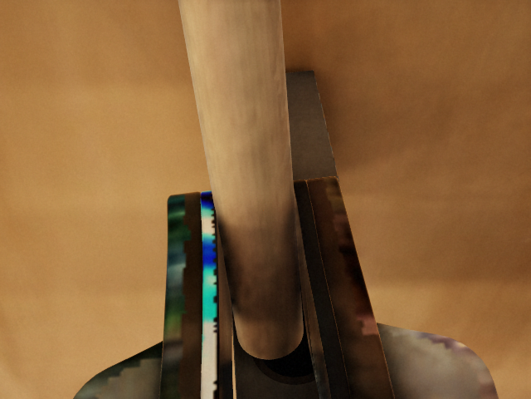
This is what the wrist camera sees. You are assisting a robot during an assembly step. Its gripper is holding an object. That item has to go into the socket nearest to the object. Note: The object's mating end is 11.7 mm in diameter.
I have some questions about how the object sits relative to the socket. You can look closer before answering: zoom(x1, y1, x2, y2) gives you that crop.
zoom(140, 129, 410, 399)
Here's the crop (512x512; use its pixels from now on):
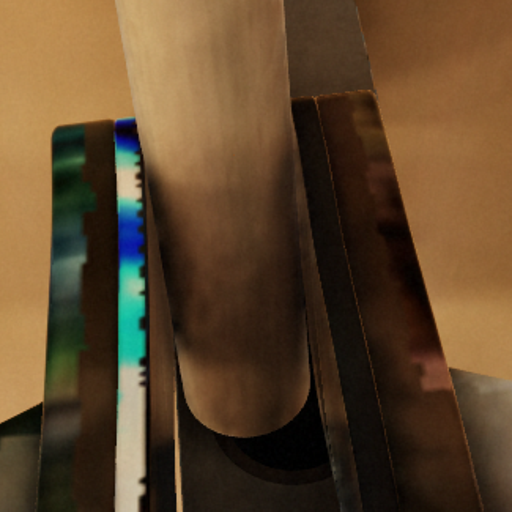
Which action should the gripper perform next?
Swing the object's back end 9° toward the camera, pivoting on its leading end. Move the object 4.0 mm right and 1.5 mm toward the camera. Then guide it straight in.
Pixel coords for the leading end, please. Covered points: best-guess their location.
[247, 389]
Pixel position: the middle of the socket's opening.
[293, 404]
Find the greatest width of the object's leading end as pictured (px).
126
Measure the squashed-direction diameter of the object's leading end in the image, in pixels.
99
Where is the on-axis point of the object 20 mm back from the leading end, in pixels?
[228, 231]
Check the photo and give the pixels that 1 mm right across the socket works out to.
10.9
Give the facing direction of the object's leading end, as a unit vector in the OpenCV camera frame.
[0.08, 0.78, 0.62]
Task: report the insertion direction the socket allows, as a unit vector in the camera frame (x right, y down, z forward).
[0.07, 0.67, 0.74]
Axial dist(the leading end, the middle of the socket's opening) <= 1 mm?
yes
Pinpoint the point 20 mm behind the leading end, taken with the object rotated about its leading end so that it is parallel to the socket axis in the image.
[230, 261]
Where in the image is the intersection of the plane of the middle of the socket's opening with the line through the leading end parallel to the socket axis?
[248, 394]
